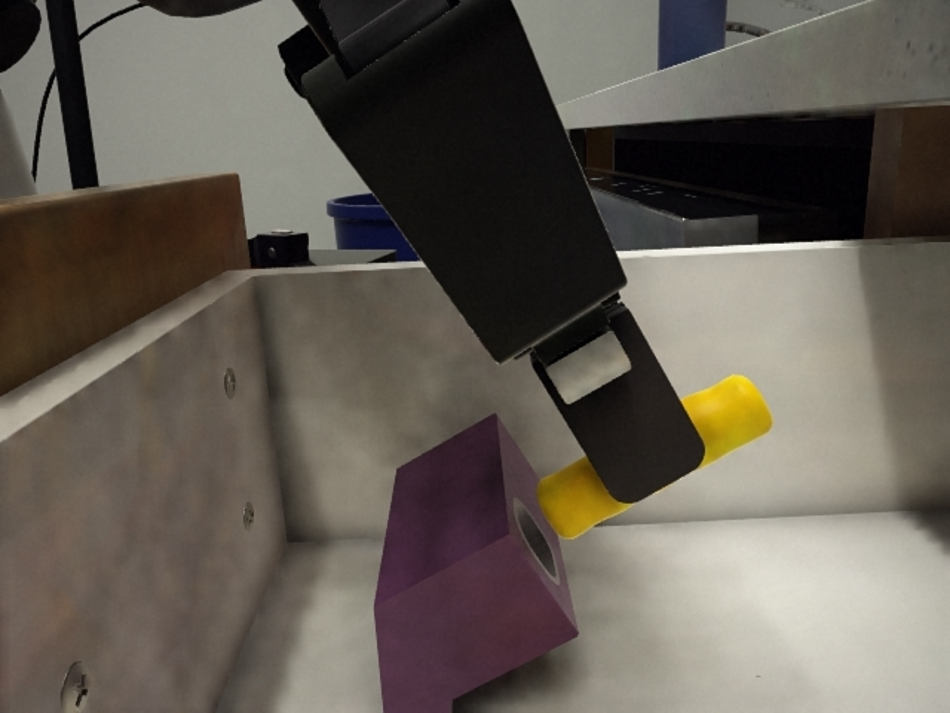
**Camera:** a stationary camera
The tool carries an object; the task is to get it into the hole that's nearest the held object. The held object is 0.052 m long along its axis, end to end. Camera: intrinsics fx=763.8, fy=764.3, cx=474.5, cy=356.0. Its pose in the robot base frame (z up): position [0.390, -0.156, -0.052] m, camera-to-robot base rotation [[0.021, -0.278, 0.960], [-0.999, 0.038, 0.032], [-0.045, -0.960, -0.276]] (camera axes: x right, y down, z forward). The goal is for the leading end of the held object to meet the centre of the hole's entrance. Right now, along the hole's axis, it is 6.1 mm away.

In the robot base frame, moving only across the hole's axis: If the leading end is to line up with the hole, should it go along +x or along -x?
+x
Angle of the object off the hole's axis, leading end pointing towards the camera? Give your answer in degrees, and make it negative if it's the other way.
1
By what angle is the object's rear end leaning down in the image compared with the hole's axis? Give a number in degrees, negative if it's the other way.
0
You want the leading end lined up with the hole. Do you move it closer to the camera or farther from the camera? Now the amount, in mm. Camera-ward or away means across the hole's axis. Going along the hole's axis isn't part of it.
Farther, 7 mm
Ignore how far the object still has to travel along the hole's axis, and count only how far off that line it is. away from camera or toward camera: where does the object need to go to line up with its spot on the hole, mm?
away from camera, 7 mm
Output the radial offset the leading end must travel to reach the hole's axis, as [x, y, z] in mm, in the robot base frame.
[4.2, -3.2, -5.8]
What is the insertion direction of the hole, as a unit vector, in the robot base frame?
[0.00, 0.87, -0.49]
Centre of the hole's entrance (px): x=536, y=540
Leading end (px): x=546, y=514
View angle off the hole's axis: 78 deg
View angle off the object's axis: 81 deg
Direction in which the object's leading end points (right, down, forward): [-0.85, 0.50, 0.14]
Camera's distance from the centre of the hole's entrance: 18.1 cm
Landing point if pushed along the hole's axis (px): x=522, y=527
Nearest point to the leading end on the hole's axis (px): x=559, y=528
